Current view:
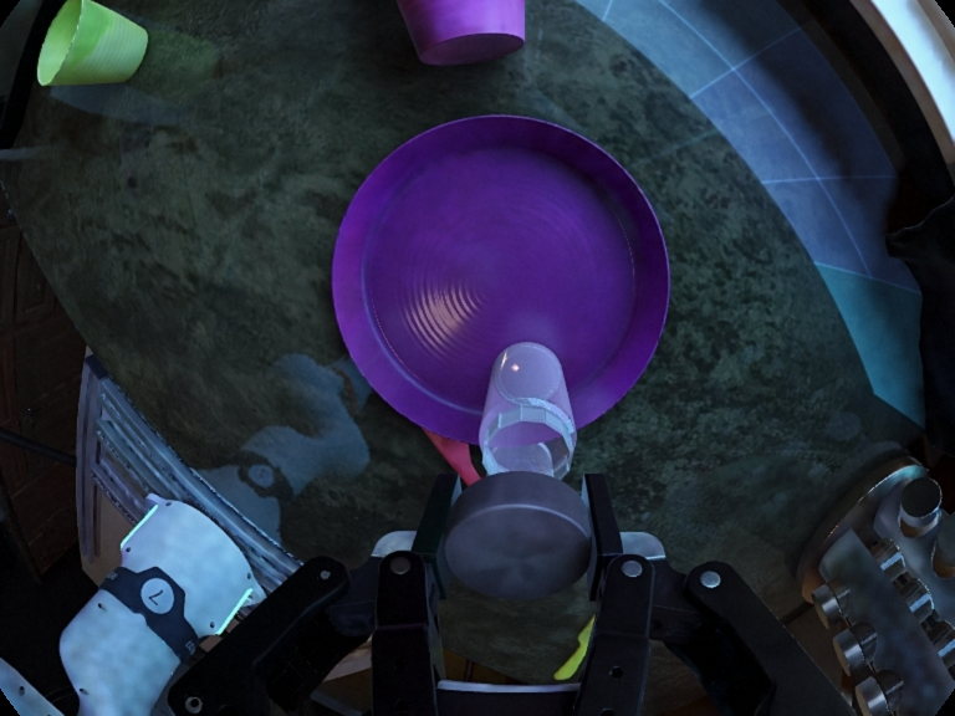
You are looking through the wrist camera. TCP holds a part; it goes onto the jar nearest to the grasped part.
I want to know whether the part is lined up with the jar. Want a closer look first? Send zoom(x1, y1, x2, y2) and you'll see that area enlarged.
zoom(380, 330, 670, 620)
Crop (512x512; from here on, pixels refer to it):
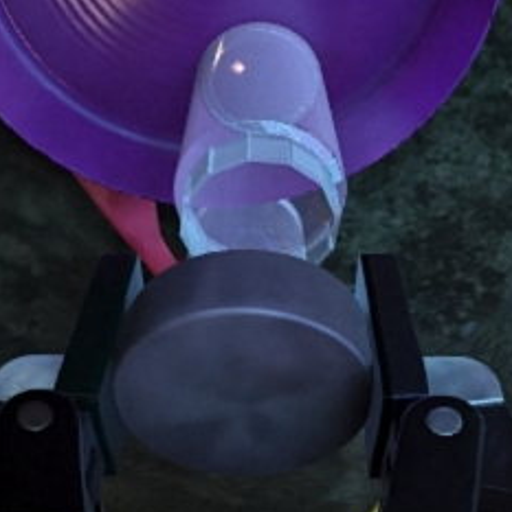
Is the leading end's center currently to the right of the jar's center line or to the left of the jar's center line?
Left
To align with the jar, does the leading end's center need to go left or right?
Right
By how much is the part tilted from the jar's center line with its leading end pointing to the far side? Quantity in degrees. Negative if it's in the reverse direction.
-1.4
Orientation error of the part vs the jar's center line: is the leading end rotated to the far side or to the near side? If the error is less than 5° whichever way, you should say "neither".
neither
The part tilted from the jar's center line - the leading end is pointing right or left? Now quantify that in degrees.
Right, 0.6°
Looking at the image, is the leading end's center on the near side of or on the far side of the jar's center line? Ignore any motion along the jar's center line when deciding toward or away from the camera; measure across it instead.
Near side
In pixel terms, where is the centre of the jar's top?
(260, 226)
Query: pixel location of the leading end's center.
(245, 342)
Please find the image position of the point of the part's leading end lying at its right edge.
(366, 342)
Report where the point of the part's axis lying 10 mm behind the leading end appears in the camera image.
(243, 383)
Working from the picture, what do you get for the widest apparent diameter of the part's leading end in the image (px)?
242 px
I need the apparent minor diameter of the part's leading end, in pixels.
168 px
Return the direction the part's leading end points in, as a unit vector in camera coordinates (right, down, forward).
[0.12, -0.36, 0.93]
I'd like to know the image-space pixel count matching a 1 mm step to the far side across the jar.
3.6
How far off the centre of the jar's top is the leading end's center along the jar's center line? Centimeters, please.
4.2 cm
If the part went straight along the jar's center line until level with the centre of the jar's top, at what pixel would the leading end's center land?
(249, 216)
